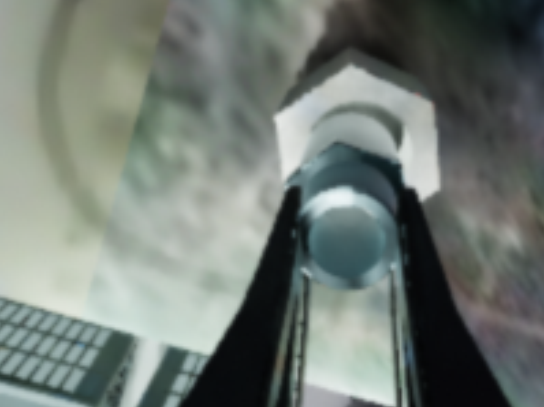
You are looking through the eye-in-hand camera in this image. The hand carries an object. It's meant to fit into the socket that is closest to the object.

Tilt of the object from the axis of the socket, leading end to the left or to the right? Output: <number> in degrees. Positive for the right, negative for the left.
1
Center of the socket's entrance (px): (358, 153)
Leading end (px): (350, 157)
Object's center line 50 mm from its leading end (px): (347, 221)
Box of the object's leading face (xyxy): [304, 112, 397, 202]
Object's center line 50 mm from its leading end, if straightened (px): (351, 223)
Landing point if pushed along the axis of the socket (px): (350, 157)
